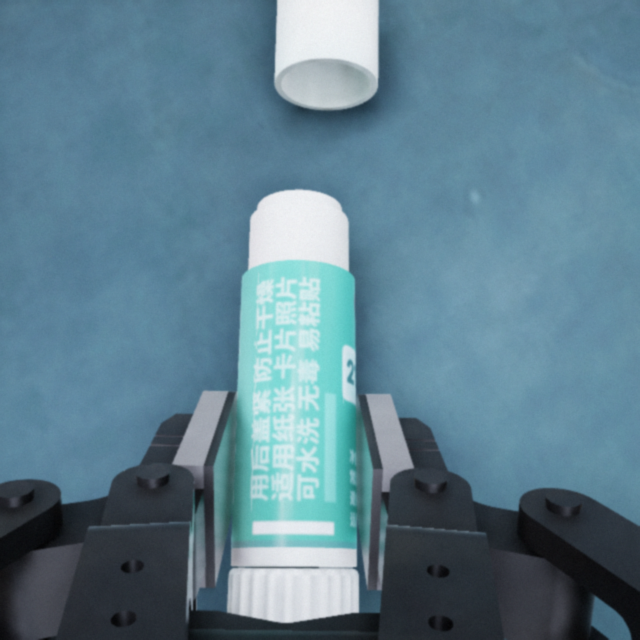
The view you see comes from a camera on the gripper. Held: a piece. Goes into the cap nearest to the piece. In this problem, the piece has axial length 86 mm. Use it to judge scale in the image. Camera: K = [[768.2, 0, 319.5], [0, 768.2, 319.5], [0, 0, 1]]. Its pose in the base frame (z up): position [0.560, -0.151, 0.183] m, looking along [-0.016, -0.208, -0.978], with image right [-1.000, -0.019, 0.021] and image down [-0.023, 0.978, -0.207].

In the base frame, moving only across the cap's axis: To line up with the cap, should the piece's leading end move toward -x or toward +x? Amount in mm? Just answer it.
-x, 5.5 mm

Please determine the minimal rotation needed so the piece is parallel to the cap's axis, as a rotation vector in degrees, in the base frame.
[-6, 0, -1]

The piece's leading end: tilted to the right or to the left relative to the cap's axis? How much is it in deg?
Left, 1 deg

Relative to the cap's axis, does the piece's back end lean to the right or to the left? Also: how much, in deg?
Right, 1 deg

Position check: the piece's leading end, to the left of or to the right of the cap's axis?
Left

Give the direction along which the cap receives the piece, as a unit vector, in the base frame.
[0.00, -1.00, 0.00]

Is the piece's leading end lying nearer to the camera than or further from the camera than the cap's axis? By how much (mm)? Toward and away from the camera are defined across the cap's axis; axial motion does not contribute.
Nearer, 10.1 mm

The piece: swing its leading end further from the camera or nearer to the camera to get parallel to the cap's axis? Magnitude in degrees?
Nearer, 6 deg

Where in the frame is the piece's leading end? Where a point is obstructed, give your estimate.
(299, 209)

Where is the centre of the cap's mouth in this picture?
(326, 86)

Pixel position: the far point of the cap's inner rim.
(325, 107)

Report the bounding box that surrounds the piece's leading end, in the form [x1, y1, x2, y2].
[257, 189, 341, 227]

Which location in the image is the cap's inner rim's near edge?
(327, 62)

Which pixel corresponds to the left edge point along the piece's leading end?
(257, 208)

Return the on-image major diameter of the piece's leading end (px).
84 px

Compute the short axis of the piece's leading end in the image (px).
38 px

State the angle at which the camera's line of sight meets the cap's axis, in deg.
61 deg

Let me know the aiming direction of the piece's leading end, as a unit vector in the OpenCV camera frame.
[0.01, -0.95, 0.31]

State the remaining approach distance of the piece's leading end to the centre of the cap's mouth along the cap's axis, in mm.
35.3 mm

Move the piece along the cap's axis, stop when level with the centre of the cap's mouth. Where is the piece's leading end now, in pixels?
(303, 63)
